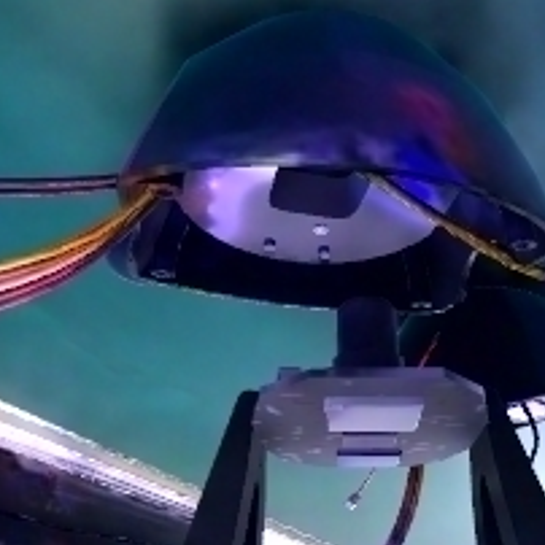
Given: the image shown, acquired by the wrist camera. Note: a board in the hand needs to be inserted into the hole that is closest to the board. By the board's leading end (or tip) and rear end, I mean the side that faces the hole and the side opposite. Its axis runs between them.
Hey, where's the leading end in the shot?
[366, 306]

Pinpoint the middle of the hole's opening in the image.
[319, 188]

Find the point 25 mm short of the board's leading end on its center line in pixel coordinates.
[369, 432]

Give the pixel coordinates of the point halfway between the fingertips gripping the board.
[367, 399]

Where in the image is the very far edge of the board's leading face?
[365, 318]

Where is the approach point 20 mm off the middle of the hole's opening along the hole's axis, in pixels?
[319, 264]

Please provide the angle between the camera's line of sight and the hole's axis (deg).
52 degrees

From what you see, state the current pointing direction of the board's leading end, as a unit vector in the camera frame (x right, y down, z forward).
[-0.01, -0.88, 0.47]

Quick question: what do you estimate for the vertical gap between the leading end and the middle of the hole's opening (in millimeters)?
30 mm

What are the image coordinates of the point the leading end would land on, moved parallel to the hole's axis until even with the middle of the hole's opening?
[362, 186]

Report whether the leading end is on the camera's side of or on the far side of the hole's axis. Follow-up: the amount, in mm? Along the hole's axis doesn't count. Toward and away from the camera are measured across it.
0 mm

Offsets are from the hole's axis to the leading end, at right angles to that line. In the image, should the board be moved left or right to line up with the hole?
Left

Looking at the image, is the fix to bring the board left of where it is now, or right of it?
The fix is to bring it left.

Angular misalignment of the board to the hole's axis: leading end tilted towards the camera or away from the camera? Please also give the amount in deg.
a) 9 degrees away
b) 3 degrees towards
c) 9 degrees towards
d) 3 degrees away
b
